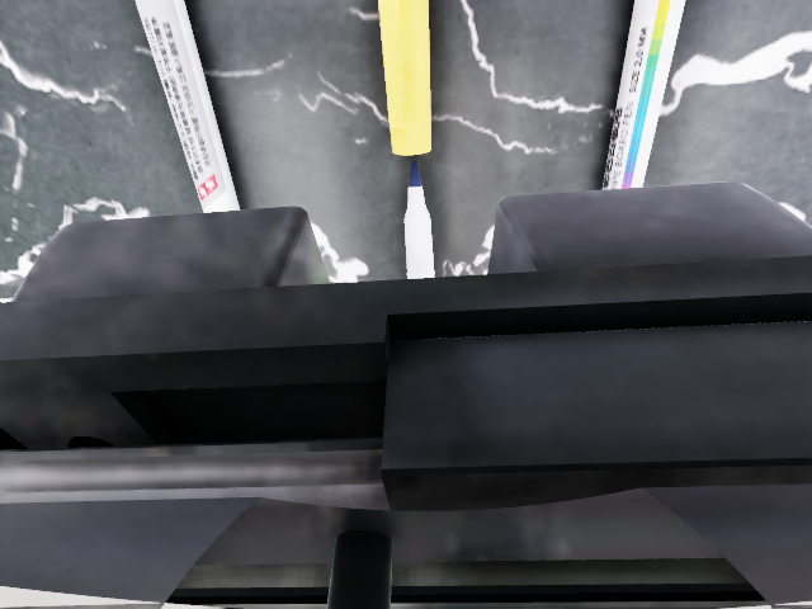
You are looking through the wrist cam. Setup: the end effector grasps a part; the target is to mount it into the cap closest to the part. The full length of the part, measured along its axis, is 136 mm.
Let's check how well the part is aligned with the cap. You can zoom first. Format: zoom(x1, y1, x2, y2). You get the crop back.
zoom(370, 140, 510, 280)
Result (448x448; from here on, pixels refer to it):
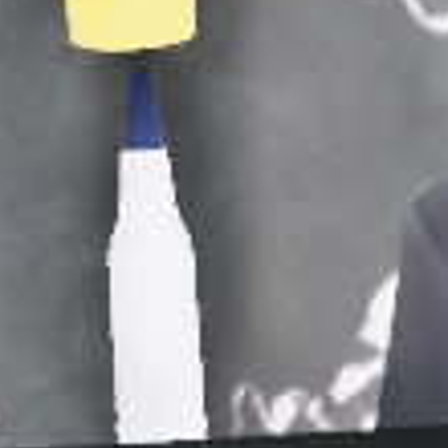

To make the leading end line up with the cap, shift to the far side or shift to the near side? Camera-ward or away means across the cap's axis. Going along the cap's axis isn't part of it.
Near side

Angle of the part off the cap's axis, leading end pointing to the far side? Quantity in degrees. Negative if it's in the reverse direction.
+13

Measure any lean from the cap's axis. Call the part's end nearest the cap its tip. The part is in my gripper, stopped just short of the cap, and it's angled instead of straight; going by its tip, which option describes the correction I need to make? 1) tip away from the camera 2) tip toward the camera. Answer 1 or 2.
2
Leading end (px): (138, 65)
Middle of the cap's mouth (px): (132, 36)
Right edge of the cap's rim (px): (186, 32)
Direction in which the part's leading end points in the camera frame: [-0.07, -0.95, -0.31]
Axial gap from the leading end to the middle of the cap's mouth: 3.4 mm
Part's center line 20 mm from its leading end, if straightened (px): (150, 272)
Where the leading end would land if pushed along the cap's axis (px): (136, 26)
